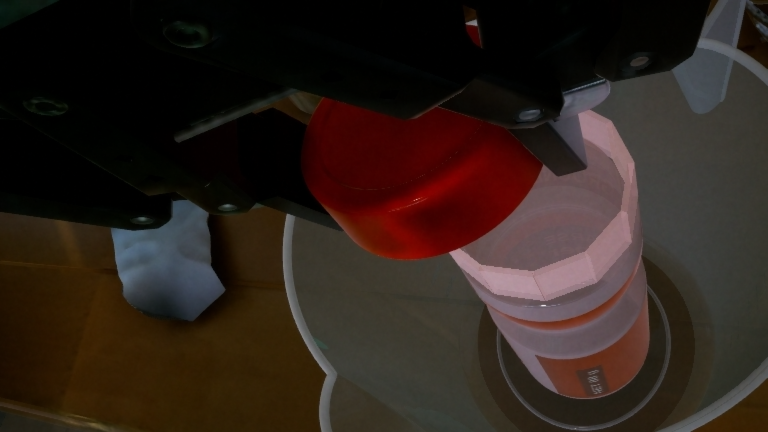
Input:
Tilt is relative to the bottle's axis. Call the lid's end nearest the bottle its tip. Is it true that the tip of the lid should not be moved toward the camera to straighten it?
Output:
Yes

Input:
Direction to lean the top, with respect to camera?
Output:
Toward the camera.

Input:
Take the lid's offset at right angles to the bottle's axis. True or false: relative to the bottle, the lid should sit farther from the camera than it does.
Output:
False

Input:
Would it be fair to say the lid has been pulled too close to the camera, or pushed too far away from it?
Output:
pushed

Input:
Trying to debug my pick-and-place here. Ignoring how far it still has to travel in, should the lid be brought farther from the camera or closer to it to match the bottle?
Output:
Closer

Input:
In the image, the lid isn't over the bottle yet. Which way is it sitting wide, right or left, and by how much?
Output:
Left, 17 mm

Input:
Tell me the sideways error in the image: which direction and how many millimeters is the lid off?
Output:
Left, 17 mm

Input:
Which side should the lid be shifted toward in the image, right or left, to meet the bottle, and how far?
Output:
Right, 17 mm

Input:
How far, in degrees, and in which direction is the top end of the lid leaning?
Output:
4° to the left

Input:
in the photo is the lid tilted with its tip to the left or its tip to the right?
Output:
right
